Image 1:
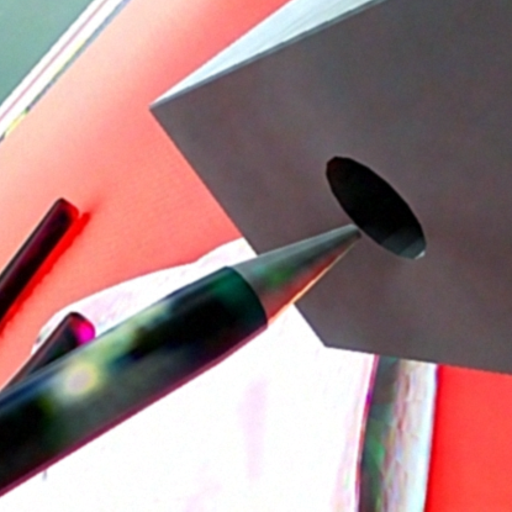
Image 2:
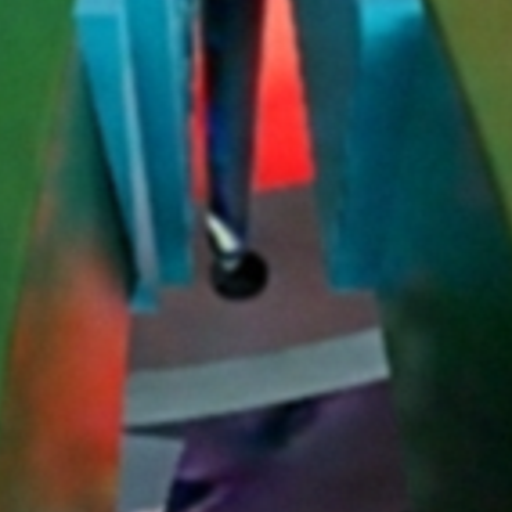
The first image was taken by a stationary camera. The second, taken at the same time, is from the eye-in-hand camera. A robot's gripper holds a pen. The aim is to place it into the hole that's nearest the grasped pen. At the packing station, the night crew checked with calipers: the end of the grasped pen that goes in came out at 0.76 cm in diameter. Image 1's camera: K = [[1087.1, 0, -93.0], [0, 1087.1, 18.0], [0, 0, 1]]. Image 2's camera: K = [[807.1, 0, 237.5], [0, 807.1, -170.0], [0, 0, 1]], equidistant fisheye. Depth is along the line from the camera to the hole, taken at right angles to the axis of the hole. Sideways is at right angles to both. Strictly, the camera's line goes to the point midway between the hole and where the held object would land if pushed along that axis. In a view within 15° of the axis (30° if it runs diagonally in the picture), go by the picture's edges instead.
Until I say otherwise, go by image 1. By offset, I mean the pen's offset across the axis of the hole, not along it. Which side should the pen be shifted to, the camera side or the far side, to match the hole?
The far side, 1.8 mm.
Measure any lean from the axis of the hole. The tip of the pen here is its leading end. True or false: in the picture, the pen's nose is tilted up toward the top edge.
False
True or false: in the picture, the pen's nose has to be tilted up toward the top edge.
True
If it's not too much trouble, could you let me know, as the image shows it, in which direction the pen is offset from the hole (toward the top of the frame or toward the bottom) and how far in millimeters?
Toward the bottom of the frame, 0.7 mm
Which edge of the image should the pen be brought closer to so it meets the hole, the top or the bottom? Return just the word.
top
